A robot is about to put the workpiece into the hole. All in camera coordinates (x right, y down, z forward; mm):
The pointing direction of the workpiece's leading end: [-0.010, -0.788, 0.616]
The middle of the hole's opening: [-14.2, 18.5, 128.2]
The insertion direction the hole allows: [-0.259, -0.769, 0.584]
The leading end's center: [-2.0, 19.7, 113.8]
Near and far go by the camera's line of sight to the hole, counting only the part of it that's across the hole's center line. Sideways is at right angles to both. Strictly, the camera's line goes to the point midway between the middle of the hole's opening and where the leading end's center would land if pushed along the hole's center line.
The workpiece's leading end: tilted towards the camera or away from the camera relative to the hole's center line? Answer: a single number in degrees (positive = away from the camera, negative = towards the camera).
2
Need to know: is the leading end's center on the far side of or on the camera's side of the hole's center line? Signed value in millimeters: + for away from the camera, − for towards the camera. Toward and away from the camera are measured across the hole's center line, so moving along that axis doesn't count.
-10
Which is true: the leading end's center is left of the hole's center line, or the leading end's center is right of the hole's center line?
Right
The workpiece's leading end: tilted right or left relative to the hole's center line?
Right
